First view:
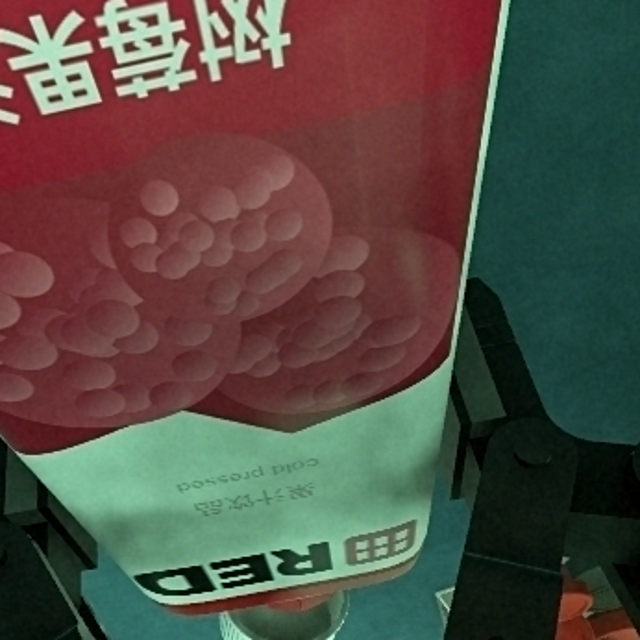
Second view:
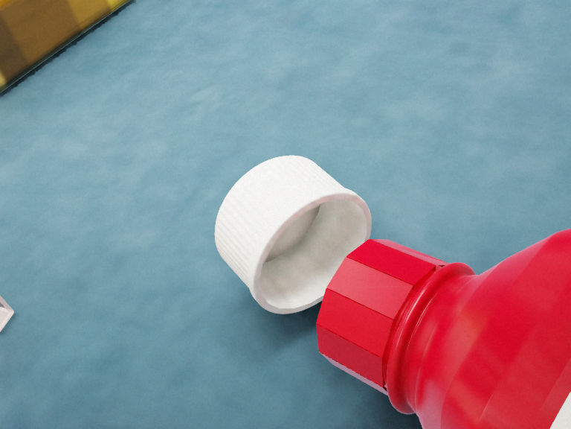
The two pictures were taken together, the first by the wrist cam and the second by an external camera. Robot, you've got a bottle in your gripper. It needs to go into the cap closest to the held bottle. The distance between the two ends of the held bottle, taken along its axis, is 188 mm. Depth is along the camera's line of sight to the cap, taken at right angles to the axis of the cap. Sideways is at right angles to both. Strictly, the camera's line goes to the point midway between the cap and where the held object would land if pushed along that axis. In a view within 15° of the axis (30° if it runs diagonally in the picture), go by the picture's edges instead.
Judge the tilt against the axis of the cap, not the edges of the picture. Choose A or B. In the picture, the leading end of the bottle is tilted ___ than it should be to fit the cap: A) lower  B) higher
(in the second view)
A
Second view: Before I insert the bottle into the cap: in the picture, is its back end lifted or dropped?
Lifted
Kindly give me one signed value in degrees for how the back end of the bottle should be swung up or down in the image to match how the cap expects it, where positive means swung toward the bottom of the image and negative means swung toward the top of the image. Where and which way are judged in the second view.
+17°
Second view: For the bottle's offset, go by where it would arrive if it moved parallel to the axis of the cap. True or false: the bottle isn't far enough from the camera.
False
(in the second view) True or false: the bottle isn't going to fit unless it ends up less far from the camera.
True
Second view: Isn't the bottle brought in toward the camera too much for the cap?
No
